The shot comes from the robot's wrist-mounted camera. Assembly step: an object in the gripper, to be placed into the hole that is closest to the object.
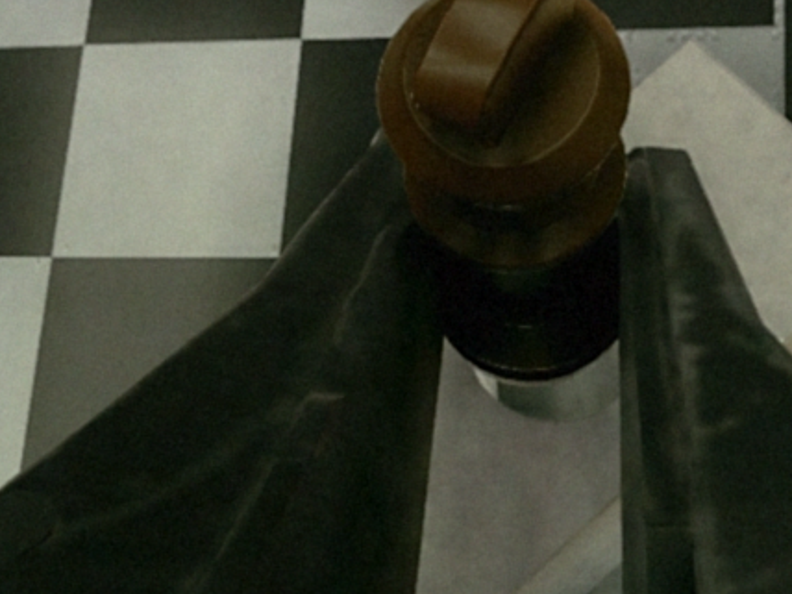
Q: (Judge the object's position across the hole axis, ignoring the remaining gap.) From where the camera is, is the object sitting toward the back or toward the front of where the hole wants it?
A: front
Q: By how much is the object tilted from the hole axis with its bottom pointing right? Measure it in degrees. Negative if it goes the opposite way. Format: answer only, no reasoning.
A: -5
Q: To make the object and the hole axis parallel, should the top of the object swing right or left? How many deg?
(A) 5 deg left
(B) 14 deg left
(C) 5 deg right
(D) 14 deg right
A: A
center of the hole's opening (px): (557, 330)
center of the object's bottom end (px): (533, 297)
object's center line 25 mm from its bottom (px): (518, 193)
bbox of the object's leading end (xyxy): [437, 207, 630, 390]
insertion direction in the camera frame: [0.19, 0.34, 0.92]
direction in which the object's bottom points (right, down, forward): [0.11, 0.35, 0.93]
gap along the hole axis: 27 mm
